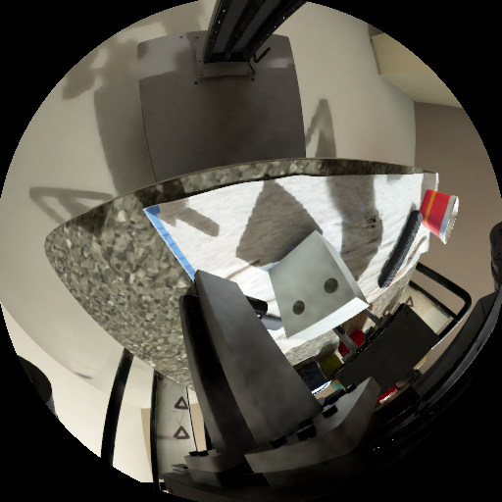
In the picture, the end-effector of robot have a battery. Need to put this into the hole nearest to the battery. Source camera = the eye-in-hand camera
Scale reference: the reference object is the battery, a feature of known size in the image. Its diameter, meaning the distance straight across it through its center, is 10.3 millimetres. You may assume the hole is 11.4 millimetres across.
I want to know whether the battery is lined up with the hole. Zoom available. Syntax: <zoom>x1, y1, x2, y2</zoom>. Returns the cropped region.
<zoom>230, 260, 330, 360</zoom>
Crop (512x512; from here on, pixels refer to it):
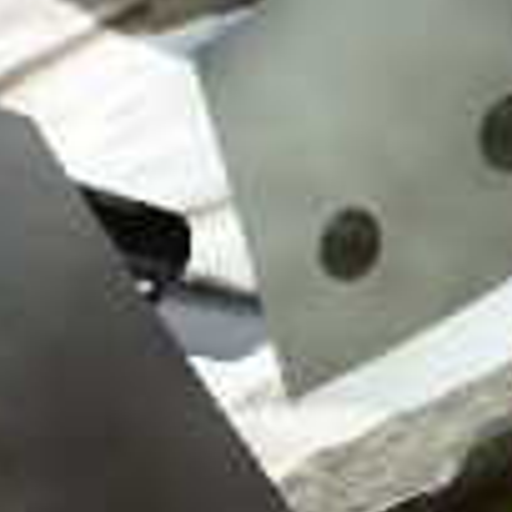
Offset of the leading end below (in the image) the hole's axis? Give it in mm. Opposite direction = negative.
7
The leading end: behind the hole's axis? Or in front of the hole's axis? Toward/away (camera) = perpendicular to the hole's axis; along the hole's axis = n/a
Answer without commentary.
behind
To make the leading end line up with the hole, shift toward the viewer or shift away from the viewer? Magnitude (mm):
toward, 5 mm
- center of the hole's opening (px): (349, 244)
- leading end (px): (168, 250)
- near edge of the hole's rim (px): (379, 251)
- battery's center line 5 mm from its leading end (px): (140, 242)
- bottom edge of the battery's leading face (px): (156, 287)
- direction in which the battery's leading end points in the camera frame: [0.75, 0.40, 0.53]
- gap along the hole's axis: 31 mm
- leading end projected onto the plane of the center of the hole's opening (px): (313, 284)
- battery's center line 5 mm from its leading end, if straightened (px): (140, 242)
